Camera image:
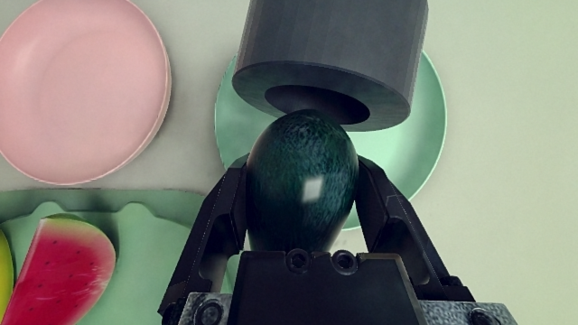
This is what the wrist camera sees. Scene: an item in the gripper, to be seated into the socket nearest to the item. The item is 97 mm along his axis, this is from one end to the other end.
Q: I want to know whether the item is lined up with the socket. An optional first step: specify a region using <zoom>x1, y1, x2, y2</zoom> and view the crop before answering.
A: <zoom>160, 20, 430, 290</zoom>
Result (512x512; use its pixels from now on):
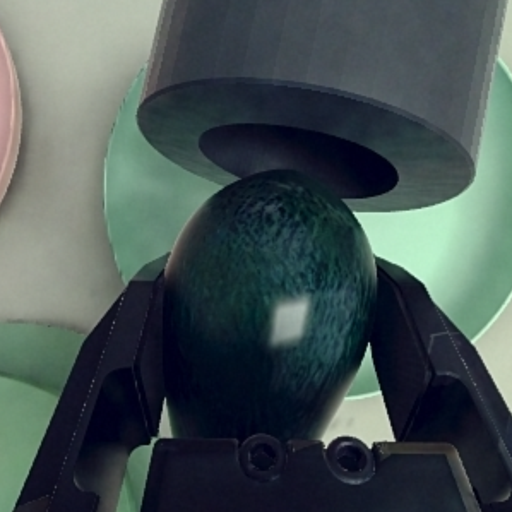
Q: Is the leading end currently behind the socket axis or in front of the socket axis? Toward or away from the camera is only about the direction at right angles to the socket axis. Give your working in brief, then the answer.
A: Leading end at (293, 172), socket at (295, 168)
Gap along the axis ≈ 2.9 mm
Pushed straight in, it lands at (295, 162)
Its miss has a component of 6.0 px toward the viewer
Scale that way ≈ 1.14 px/mm
Offset = 6.0 / 1.14 = 5.3 mm
Answer: In front
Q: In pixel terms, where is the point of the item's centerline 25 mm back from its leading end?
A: (275, 259)
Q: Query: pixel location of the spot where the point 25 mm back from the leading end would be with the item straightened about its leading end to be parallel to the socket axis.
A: (275, 259)
